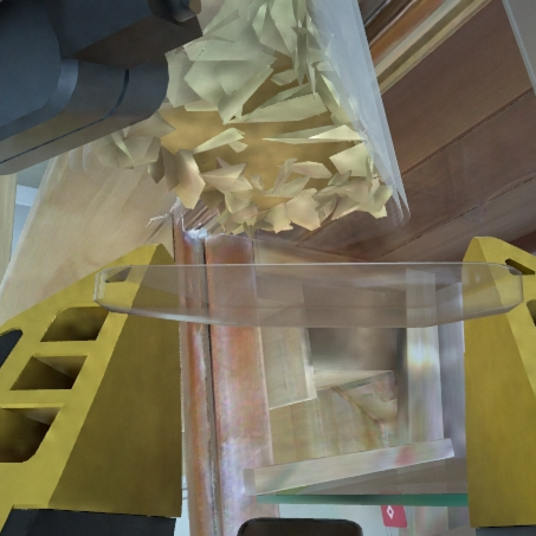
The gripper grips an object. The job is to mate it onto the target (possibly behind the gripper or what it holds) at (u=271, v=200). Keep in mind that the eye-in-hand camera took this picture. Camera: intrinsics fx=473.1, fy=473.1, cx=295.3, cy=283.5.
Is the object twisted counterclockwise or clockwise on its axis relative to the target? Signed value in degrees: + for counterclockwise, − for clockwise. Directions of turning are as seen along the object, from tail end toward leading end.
-17
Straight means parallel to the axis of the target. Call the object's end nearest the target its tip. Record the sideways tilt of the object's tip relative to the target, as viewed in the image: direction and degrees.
Right, 8°
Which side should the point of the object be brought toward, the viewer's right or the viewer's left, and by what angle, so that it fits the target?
The viewer's left, 8°
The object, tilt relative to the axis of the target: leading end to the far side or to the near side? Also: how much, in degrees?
near side, 12°
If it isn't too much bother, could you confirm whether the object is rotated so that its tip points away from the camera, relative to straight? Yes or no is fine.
No
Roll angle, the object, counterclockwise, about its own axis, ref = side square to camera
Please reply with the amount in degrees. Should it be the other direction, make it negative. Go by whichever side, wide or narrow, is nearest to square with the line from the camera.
4
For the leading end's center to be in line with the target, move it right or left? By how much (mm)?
left, 8 mm
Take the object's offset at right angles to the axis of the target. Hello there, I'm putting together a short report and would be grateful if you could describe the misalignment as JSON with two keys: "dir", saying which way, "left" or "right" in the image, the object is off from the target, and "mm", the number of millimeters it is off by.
{"dir": "right", "mm": 8}
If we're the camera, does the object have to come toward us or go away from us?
away from us
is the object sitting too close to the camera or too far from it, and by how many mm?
too close to the camera, 12 mm
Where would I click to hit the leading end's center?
[316, 295]
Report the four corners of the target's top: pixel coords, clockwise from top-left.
[45, 160], [318, 34], [417, 226], [251, 273]
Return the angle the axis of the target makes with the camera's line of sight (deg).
61°
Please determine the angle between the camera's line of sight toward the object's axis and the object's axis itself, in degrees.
84°
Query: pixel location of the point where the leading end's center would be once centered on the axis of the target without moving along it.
[285, 312]
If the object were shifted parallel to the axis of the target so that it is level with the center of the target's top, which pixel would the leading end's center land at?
[298, 174]
